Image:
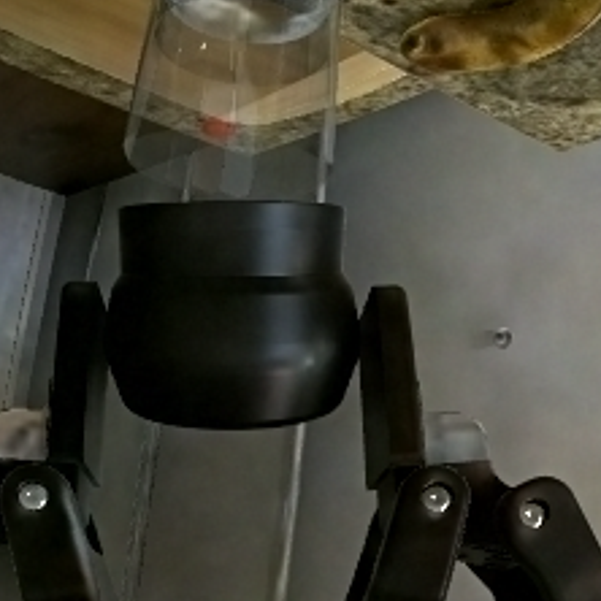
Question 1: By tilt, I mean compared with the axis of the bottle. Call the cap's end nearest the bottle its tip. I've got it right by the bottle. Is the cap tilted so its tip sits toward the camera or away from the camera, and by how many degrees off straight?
Tip toward the camera, 11°
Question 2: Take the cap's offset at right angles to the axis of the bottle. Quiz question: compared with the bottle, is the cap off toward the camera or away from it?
Away from it
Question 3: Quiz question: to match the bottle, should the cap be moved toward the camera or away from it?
Toward it
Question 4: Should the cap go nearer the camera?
Yes
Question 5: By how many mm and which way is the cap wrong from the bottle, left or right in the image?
2.2 mm right
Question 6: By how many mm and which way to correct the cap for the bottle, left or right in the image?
2.2 mm left
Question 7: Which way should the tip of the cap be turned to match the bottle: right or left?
Right
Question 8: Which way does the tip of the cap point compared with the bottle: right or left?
Left
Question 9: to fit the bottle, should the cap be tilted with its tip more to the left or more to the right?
right
